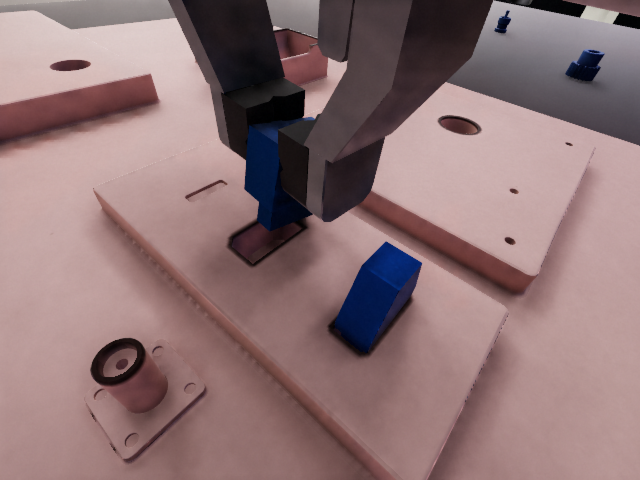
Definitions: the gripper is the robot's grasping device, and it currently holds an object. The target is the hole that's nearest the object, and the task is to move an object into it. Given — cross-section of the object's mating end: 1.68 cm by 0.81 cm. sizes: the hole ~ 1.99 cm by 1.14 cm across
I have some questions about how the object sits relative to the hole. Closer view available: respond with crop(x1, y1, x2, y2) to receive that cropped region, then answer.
crop(180, 180, 360, 360)
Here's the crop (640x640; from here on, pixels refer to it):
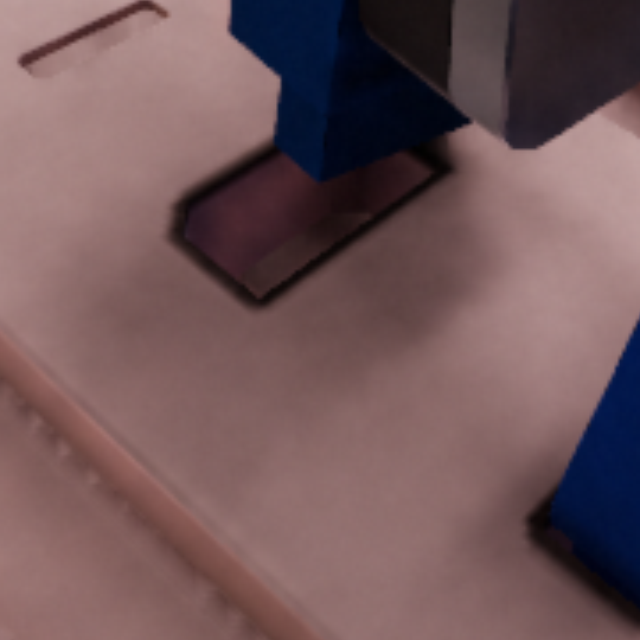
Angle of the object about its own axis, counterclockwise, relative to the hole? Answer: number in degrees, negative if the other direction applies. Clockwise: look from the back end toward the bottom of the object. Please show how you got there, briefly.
Across its bottom, its midline runs from (337,101) to (400,152)
Matched to the hole, that would run from (334,102) to (403,151)
So it's rolled about 5° clockwise
Answer: -5
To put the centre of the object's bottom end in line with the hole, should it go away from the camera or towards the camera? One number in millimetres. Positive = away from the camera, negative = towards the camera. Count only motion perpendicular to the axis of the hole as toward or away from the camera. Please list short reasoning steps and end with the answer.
Bottom at (368,126), hole at (306,191)
Gap along the axis ≈ 3.2 mm
Pushed straight in, it lands at (368,155)
Its miss has a component of 35.1 px away from the camera
Scale that way ≈ 8.34 px/mm
Offset = 35.1 / 8.34 = 4.2 mm
Answer: -4.2
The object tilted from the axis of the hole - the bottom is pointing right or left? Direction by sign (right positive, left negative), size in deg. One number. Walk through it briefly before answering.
Bottom at (368,126)
10 mm back along its center line: (388,21)
If it were straight, that would be at (368,26)
The difference has a component of 20.6 px right
At about 13.17 px/mm, that's 20.6 / 13.17 = 1.6 mm
Its back end leans asin(1.6 / 10) = 9° that way, so its bottom points left
Answer: -9
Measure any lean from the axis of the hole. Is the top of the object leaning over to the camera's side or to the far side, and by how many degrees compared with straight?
To the far side, 5 degrees.
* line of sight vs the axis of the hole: 46°
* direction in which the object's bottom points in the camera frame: [-0.22, 0.76, 0.61]
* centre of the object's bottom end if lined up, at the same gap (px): (304,162)
